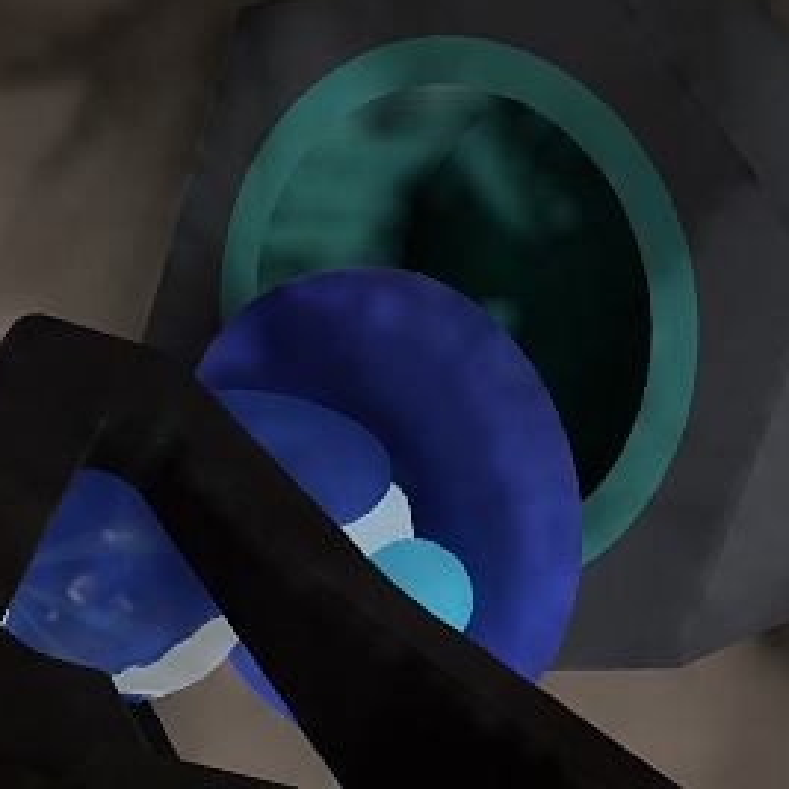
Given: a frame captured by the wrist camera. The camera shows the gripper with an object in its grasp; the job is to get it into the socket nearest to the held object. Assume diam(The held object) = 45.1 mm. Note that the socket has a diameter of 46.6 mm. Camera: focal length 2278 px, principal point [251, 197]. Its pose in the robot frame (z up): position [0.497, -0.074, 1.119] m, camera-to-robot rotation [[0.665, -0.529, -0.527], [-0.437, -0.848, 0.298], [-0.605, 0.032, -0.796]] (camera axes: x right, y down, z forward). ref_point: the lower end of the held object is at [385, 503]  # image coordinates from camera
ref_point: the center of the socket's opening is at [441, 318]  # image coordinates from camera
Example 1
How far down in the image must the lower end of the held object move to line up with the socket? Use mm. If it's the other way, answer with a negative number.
-16.6

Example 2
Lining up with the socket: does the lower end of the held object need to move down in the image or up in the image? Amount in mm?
up, 16.6 mm

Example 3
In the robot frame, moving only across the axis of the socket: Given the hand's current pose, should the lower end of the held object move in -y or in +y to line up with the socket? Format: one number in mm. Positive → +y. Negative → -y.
15.2

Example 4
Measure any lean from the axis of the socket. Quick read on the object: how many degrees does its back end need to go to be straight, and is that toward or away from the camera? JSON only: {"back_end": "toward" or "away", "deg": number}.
{"back_end": "toward", "deg": 5.3}

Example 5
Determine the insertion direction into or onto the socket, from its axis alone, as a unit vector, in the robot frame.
[0.00, 0.00, -1.00]

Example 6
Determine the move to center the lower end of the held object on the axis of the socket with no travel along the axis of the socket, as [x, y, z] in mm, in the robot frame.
[6.8, 15.2, 0.0]
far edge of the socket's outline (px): [260, 357]
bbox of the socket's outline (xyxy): [255, 84, 651, 550]
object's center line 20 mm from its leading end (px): [242, 536]
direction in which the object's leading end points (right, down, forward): [0.67, -0.05, 0.74]
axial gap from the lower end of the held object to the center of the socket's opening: 13.8 mm
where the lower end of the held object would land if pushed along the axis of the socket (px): [463, 483]
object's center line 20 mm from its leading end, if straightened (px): [258, 534]
